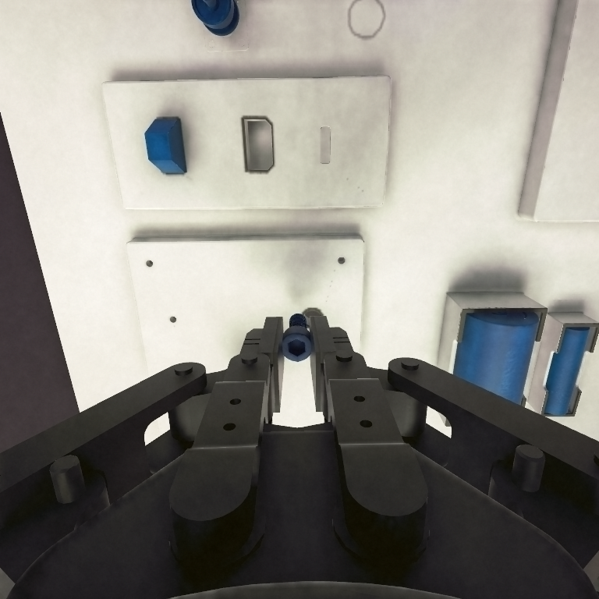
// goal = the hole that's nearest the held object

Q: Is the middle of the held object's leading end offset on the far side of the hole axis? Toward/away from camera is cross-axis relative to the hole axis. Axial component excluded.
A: No
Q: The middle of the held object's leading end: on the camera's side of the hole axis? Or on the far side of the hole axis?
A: Camera's side
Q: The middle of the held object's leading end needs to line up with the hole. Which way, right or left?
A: Right
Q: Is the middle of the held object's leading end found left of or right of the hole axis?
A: Left
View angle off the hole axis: 24°
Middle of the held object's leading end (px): (297, 320)
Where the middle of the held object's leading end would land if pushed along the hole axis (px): (298, 311)
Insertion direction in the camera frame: [0.02, -0.36, 0.93]
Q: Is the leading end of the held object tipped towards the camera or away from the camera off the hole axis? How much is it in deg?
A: Away, 3°
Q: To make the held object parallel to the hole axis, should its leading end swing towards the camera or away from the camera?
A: Towards
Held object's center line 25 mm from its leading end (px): (297, 344)
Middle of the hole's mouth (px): (312, 318)
